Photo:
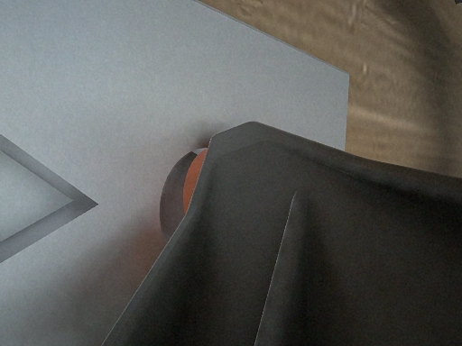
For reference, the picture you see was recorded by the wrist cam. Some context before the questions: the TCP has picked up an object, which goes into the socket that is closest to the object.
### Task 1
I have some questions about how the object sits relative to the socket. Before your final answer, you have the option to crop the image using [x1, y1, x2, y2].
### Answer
[80, 80, 330, 330]
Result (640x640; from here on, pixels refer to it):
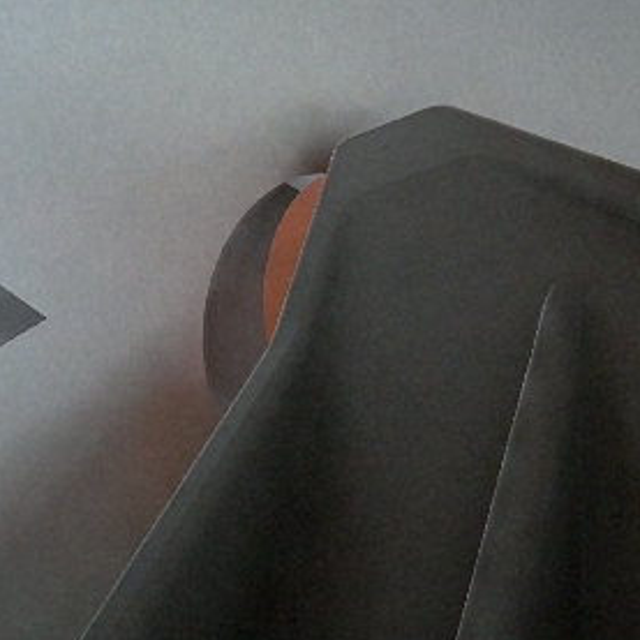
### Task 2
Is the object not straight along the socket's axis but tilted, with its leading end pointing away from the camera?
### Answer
no
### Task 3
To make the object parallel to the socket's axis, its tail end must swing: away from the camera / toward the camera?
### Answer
toward
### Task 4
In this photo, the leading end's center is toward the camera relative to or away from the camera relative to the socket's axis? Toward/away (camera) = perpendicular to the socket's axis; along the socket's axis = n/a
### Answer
away
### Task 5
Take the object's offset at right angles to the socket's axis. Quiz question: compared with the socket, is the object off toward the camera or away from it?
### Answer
Away from it
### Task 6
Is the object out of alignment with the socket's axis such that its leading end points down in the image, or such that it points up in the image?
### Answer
down
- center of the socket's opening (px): (321, 325)
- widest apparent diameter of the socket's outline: 303 px
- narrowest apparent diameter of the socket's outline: 215 px
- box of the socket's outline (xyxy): [203, 175, 418, 476]
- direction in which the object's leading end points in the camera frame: [-0.80, 0.02, 0.60]
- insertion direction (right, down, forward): [-0.74, -0.03, 0.67]
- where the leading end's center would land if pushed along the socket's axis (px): (333, 298)
